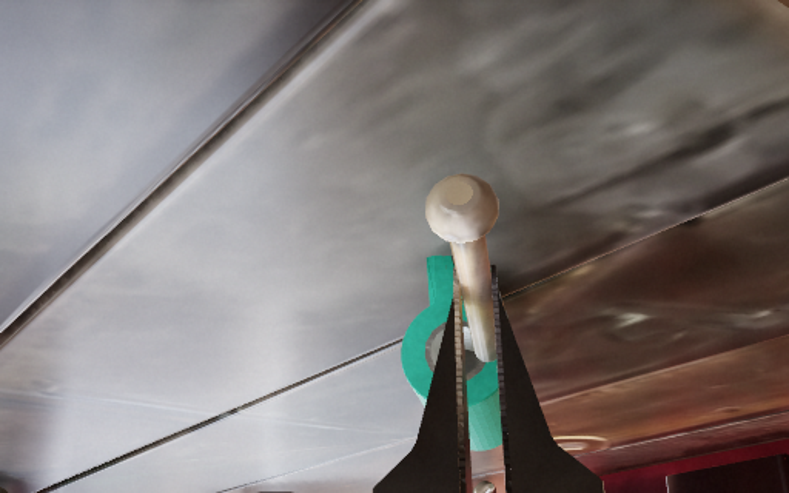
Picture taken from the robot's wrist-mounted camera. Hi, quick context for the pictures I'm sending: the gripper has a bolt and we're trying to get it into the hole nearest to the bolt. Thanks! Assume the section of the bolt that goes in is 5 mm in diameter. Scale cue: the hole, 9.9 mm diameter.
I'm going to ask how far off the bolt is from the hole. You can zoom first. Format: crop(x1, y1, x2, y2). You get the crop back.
crop(380, 200, 580, 400)
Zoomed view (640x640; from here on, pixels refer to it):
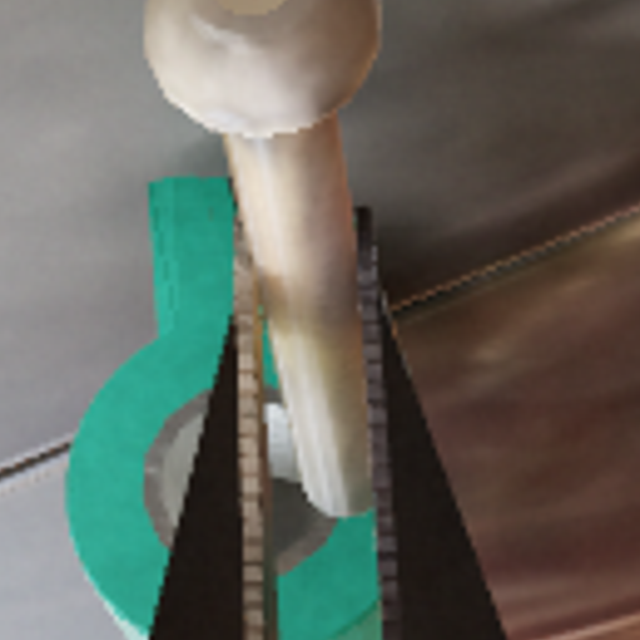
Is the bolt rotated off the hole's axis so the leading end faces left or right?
Left
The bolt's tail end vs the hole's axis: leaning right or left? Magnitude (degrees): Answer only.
Right, 2 degrees
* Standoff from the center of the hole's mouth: 3.8 mm
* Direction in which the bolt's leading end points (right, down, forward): [0.16, 0.47, 0.87]
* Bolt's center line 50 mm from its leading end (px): [262, 33]
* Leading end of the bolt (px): [346, 479]
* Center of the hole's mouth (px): [244, 480]
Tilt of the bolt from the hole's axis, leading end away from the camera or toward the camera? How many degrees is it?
Toward, 3 degrees
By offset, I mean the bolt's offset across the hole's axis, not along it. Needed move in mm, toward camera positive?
-3.2 mm
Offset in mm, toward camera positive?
3.2 mm
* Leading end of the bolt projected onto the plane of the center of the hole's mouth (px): [351, 498]
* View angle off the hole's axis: 19 degrees
